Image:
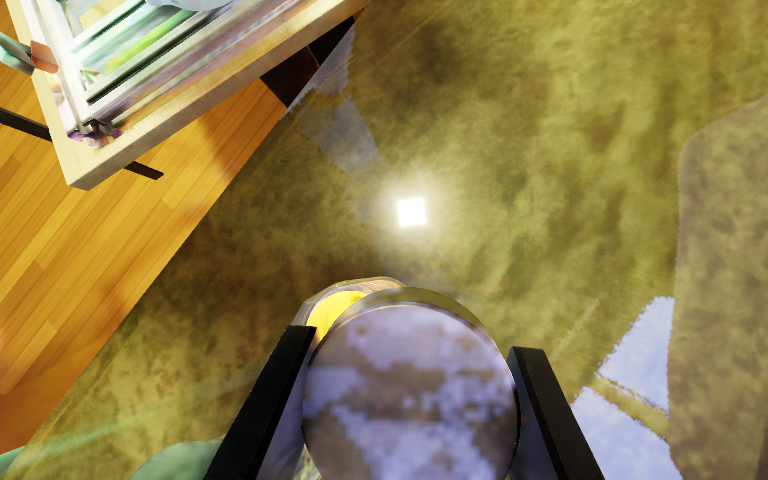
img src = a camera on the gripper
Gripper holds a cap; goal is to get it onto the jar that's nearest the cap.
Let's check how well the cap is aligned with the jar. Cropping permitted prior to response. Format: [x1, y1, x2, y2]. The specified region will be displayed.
[130, 10, 600, 480]
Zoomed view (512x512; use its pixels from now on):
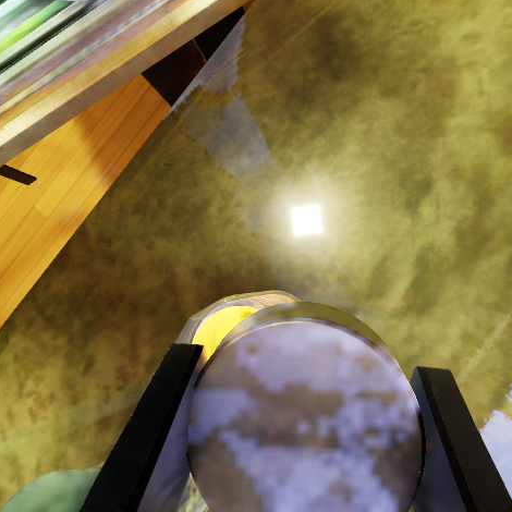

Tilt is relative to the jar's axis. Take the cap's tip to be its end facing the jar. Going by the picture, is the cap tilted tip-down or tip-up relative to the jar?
tip-up

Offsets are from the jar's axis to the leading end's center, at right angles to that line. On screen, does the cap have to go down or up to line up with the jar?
Up

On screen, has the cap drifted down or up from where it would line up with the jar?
Down
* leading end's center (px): [302, 407]
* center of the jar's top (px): [230, 365]
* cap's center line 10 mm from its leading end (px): [299, 430]
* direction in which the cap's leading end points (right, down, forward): [0.13, 0.00, 0.99]
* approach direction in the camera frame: [0.19, 0.15, 0.97]
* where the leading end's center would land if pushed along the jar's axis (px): [313, 381]
